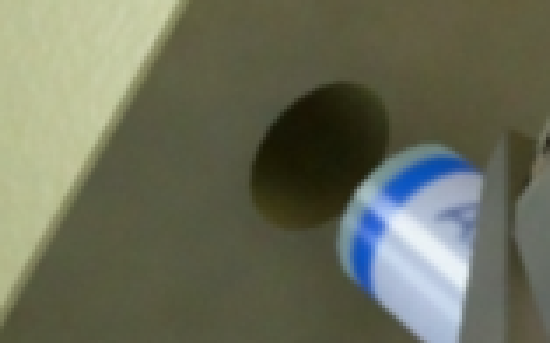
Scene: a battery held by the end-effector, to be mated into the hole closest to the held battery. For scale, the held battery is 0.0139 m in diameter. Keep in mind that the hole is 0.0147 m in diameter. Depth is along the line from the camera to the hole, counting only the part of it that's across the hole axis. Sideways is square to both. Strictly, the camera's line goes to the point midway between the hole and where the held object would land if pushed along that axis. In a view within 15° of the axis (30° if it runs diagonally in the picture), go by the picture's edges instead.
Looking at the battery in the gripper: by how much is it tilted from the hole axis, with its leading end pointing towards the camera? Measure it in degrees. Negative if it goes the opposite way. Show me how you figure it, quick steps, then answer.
Leading end at [400, 212]
10 mm back along its center line: [471, 271]
If it were straight, that would be at [471, 271]
The difference has a component of 0.9 px away from the camera
At about 7.33 px/mm, that's 0.9 / 7.33 = 0.1 mm
Its tail end leans asin(0.1 / 10) = 1° that way, so its leading end points towards the camera
Final answer: +1
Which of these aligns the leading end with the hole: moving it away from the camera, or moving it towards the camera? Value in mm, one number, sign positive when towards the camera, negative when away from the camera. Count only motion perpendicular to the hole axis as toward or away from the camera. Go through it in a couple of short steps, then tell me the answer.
Leading end at [400, 212], hole at [321, 156]
Gap along the axis ≈ 8.4 mm
Pushed straight in, it lands at [344, 166]
Its miss has a component of 24.3 px away from the camera
Scale that way ≈ 7.61 px/mm
Offset = 24.3 / 7.61 = 3.2 mm
Final answer: +3.2
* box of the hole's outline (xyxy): [249, 81, 389, 230]
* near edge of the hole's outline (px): [275, 119]
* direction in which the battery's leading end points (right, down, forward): [-0.61, -0.46, 0.65]
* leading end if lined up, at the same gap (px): [377, 203]
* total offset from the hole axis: 3.3 mm
